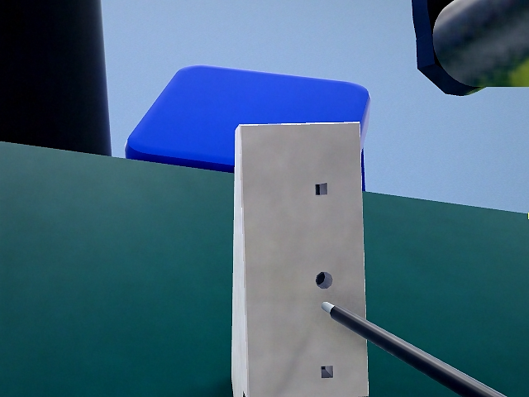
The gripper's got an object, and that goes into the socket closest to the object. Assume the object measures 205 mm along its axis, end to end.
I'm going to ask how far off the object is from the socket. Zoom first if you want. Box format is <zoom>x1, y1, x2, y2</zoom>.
<zoom>260, 230, 380, 350</zoom>
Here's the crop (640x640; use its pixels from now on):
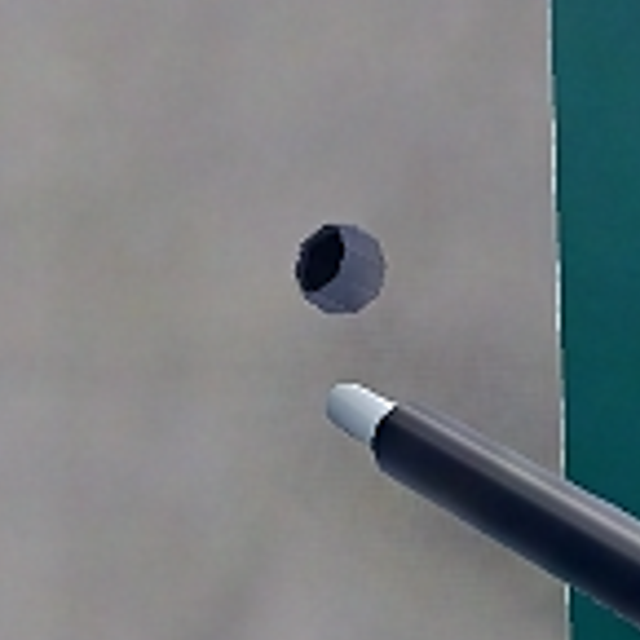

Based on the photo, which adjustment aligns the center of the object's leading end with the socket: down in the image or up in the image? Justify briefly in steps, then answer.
Leading end at (345, 405), socket at (340, 269)
Gap along the axis ≈ 2.6 mm
Pushed straight in, it lands at (337, 399)
Its miss has a component of 130.7 px down in the image
Scale that way ≈ 19.18 px/mm
Offset = 130.7 / 19.18 = 6.8 mm
So: Up

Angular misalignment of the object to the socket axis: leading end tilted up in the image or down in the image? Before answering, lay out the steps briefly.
Leading end at (345, 405)
30 mm back along its center line: (557, 527)
If it were straight, that would be at (455, 475)
The difference has a component of 55.4 px down in the image
At about 22.02 px/mm, that's 55.4 / 22.02 = 2.5 mm
Its tail end leans asin(2.5 / 30) = 5° that way, so its leading end points up in the image
So: Up

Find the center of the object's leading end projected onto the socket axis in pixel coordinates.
(349, 272)
